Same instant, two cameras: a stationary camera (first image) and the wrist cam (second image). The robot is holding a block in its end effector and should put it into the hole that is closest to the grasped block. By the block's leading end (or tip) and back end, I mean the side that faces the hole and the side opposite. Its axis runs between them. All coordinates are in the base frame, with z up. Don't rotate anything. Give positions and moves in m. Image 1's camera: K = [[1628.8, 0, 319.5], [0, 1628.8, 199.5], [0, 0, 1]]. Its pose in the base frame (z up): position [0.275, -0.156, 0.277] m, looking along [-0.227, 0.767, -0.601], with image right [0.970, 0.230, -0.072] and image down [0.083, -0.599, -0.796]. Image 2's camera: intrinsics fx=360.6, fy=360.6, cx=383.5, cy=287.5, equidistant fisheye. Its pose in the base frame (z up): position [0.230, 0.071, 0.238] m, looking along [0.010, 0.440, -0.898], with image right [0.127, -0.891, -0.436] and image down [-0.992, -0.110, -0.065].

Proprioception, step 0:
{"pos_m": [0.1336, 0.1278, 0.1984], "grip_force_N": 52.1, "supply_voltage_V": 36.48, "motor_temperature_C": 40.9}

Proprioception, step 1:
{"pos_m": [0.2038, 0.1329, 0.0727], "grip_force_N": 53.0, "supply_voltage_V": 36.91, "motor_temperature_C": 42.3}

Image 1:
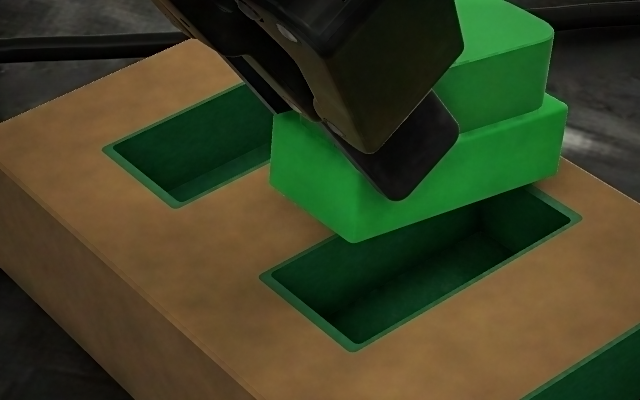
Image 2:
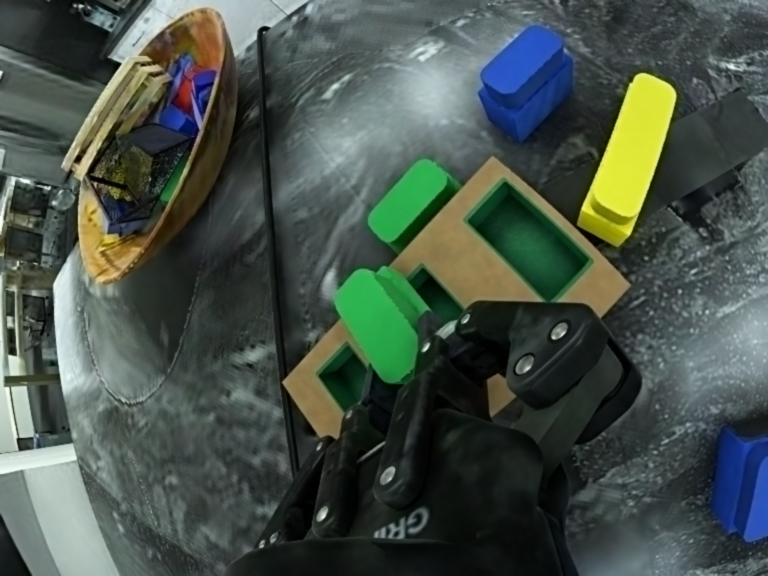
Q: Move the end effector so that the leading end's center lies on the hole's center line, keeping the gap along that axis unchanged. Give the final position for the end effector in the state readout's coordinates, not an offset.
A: [0.2073, 0.1205, 0.0727]
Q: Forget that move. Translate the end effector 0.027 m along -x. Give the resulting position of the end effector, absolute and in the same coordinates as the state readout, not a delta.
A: [0.1768, 0.1329, 0.0727]
